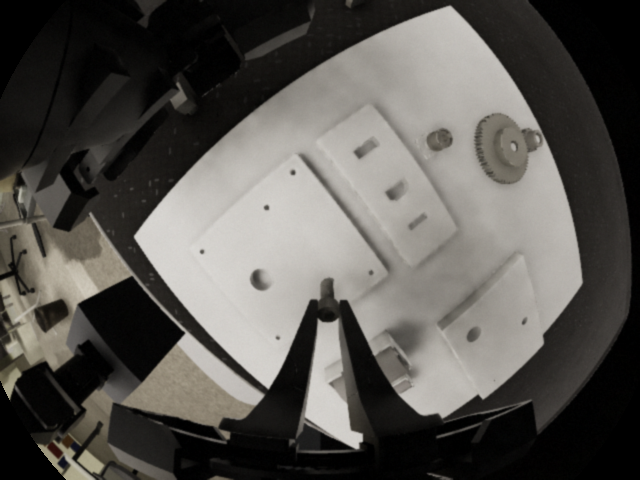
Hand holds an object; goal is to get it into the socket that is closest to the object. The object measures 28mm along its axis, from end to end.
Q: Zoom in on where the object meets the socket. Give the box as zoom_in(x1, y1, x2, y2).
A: zoom_in(290, 250, 390, 350)
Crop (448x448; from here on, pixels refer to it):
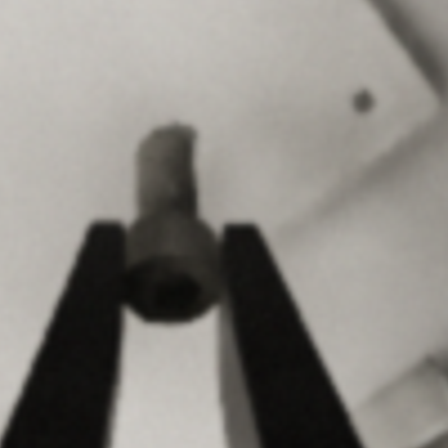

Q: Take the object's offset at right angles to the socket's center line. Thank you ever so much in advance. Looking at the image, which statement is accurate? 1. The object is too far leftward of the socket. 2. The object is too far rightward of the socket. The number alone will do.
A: 1

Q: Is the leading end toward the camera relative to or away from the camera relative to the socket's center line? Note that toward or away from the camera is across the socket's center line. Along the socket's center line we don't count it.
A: Toward

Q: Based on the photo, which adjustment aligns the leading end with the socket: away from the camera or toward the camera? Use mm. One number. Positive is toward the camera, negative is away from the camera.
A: -7.3

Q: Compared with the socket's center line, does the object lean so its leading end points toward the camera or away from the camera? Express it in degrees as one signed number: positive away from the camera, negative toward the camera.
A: -16

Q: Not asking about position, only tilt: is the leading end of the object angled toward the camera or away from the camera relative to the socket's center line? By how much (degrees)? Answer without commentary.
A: Toward, 16°
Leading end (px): (164, 151)
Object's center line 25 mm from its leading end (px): (170, 272)
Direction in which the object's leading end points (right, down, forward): [-0.01, -0.45, 0.89]
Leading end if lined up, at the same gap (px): (178, 197)
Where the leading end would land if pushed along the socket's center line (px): (160, 107)
